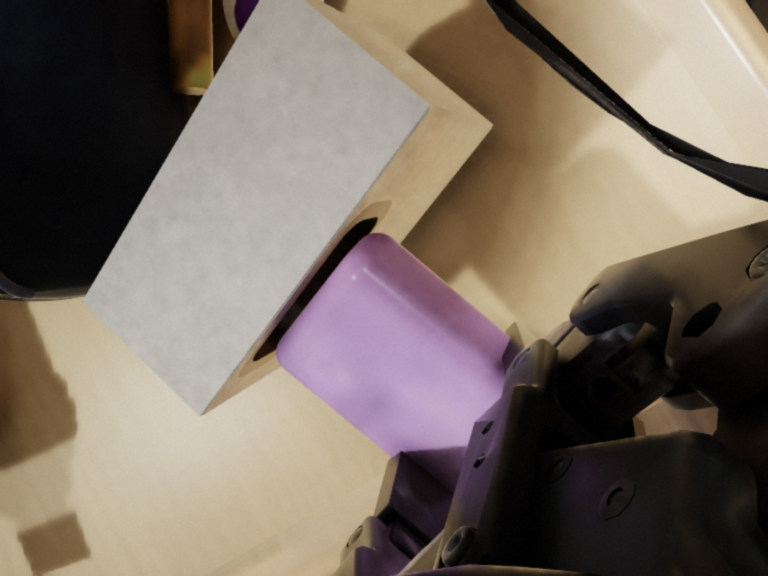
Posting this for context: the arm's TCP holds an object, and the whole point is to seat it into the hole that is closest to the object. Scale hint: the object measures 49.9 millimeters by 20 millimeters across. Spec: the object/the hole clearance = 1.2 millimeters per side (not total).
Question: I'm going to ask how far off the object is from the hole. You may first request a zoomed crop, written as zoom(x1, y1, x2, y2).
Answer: zoom(120, 166, 530, 576)
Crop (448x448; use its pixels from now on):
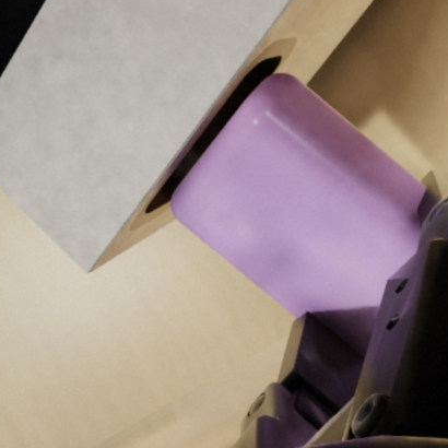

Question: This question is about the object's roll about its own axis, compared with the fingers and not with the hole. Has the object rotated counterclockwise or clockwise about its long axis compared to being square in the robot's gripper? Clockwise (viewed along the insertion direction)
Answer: Counterclockwise

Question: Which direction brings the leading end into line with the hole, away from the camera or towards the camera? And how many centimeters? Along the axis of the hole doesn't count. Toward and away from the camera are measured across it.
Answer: 0.9 cm away

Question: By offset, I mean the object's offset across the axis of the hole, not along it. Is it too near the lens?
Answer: Yes

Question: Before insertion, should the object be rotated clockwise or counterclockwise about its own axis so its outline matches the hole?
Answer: Clockwise

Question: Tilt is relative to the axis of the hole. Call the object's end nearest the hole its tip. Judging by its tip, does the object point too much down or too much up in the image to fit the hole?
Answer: down

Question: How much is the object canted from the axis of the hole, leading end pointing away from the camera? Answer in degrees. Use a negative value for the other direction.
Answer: -10

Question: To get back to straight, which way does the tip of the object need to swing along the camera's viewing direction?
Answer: Away from the camera

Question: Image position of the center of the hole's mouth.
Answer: (213, 136)

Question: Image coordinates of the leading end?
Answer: (216, 138)

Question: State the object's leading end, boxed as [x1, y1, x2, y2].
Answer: [161, 63, 276, 205]

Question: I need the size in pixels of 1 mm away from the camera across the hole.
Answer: 0.8

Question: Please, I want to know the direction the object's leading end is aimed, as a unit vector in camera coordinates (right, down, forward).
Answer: [-0.77, -0.64, -0.04]

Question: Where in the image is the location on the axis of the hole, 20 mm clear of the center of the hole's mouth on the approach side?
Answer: (271, 188)

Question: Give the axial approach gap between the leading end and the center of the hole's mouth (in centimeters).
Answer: 0.3

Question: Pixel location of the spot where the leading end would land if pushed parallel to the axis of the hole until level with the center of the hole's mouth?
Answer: (207, 130)

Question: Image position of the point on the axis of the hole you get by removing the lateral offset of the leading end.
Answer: (221, 143)
